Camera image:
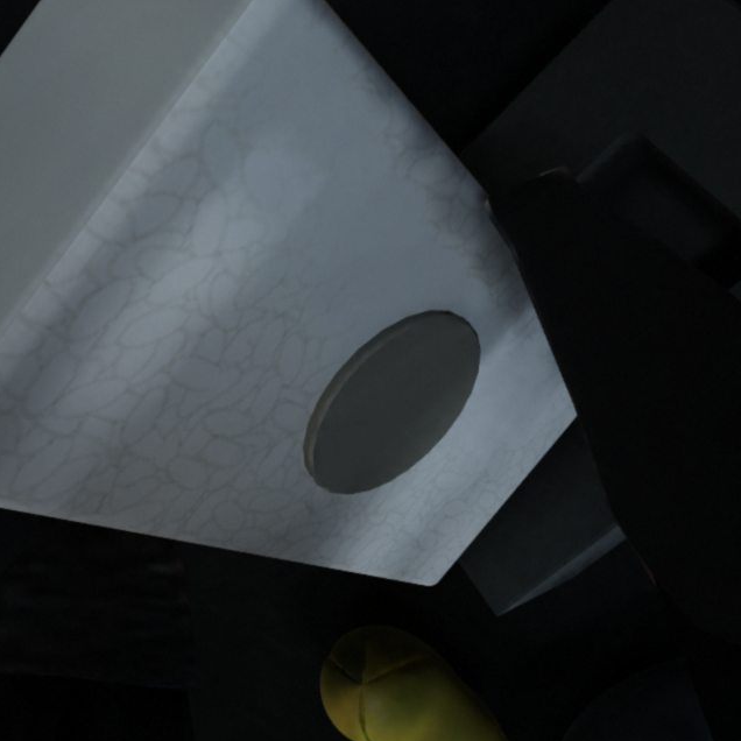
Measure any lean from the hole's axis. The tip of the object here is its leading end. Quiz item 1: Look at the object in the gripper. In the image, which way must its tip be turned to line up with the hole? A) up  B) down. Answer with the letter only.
A

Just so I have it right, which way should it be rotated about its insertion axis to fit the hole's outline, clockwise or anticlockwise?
Clockwise

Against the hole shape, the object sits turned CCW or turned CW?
CCW

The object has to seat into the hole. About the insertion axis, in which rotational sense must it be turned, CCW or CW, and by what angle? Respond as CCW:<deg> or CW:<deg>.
CW:12.6

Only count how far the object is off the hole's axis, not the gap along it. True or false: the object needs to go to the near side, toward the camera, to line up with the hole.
True

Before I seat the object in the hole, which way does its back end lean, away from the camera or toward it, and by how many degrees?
Away from the camera, by 5.2 degrees.

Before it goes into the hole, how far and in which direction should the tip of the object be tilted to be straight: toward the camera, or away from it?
5.2° away from the camera

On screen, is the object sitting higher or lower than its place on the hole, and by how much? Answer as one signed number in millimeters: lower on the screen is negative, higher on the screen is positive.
-20.0 mm

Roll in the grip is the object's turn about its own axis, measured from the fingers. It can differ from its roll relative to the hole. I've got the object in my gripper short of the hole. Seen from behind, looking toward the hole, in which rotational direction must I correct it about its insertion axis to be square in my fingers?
Clockwise
